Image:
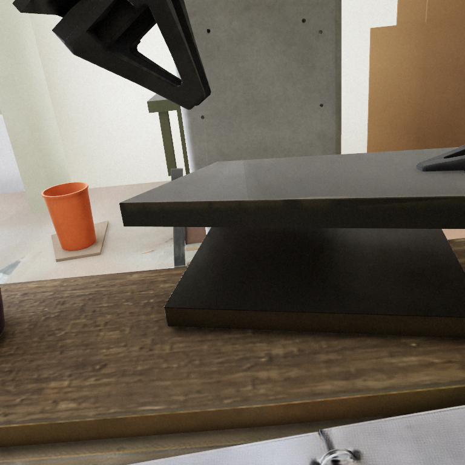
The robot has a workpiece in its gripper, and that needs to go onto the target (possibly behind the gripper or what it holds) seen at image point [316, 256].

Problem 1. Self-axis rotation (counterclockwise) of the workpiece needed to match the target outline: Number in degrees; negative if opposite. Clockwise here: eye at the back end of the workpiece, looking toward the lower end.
11
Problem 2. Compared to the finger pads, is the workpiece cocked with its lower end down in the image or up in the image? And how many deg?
90° down
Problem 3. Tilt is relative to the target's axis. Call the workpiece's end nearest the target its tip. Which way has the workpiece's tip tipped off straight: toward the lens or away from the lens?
Toward the lens, by 7°.
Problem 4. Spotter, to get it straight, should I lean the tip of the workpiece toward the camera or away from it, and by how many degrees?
Away from the camera, 7°
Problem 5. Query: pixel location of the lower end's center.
(302, 195)
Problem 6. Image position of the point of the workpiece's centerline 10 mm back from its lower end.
(301, 181)
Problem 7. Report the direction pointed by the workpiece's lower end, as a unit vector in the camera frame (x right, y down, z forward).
[0.12, 0.95, 0.29]
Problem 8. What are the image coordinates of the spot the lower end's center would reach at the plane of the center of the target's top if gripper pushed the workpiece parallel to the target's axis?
(304, 253)
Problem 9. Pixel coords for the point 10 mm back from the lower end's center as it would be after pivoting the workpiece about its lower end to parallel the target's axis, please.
(302, 181)
